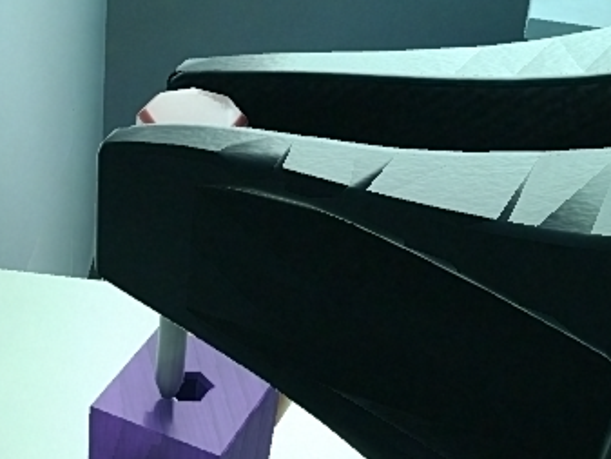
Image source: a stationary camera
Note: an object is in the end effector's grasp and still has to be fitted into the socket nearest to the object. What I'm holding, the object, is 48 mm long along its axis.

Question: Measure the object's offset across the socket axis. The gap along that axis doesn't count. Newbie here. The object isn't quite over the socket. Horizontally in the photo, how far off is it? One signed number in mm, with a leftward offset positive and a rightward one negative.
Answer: +3.0 mm

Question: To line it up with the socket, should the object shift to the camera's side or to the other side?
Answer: the other side

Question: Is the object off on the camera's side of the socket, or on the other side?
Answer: the camera's side

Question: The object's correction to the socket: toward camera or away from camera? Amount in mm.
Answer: Away from camera, 3.2 mm.
